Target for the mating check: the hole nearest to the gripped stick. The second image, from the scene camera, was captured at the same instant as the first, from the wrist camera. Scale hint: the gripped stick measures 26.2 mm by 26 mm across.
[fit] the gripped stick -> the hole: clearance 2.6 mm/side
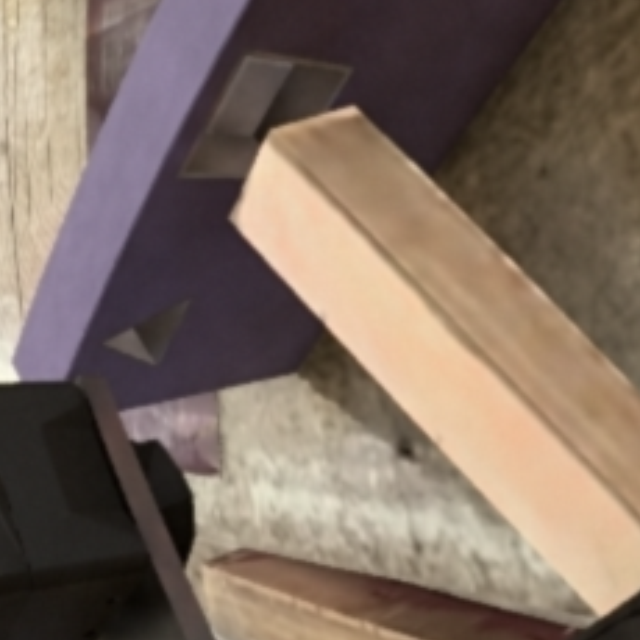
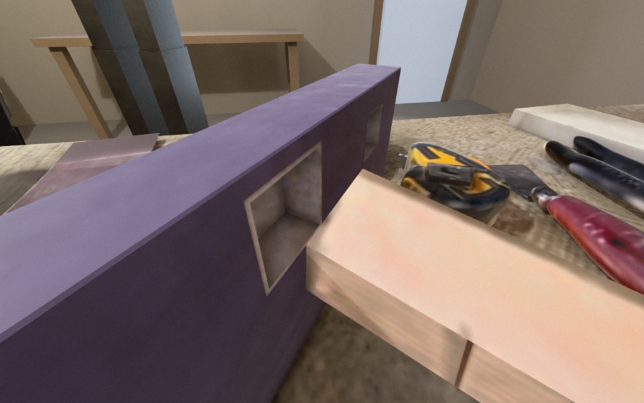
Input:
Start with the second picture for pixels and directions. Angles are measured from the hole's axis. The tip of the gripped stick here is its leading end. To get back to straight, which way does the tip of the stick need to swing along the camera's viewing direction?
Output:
Away from the camera

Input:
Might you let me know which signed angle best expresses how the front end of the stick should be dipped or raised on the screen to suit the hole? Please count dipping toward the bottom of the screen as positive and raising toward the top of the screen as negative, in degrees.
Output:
+9°

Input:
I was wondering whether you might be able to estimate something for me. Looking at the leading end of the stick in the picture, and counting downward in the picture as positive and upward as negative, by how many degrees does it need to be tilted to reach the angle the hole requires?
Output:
+9°

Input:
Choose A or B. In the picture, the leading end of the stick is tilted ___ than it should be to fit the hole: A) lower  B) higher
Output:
B

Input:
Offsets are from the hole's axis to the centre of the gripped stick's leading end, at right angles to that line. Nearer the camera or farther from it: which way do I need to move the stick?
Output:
Farther from it.

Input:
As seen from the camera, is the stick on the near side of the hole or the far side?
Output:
near

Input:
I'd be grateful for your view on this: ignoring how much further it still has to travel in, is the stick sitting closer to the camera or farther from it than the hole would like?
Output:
closer
